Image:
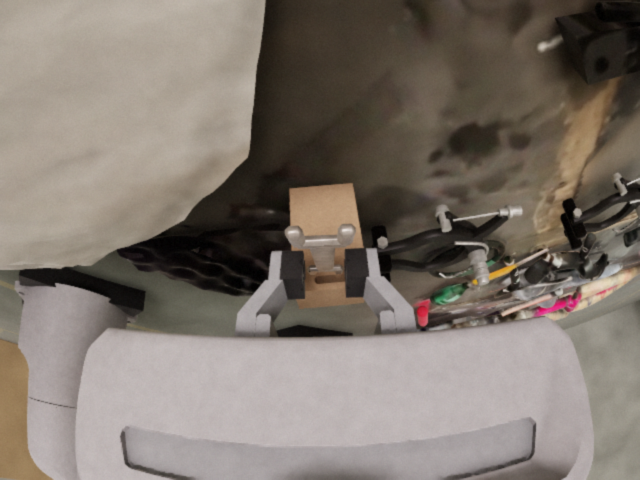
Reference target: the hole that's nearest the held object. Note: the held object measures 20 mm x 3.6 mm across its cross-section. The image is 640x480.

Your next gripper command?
Swing the held object's tail end 15° away from the camera, pivoting on its leading end. Twist it 4° counterclockwise, as seen from its tail end. Move the held object 4 mm right and 4 mm toward the camera. Then push it straight in.
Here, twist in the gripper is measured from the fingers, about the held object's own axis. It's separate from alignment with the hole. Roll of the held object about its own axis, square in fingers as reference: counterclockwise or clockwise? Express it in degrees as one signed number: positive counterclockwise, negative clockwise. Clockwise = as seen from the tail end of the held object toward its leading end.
0
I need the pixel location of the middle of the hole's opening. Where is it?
[332, 278]
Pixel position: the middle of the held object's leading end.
[325, 271]
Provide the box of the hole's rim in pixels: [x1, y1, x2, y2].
[314, 273, 351, 284]
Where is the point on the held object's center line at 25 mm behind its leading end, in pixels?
[324, 266]
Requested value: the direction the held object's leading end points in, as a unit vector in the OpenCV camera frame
[0.03, 0.21, 0.98]
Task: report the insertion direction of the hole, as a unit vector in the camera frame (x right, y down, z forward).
[0.04, 0.46, 0.89]
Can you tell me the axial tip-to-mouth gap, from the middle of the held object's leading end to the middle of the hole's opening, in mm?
1
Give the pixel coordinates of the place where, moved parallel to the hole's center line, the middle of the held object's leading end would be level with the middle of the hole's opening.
[325, 272]
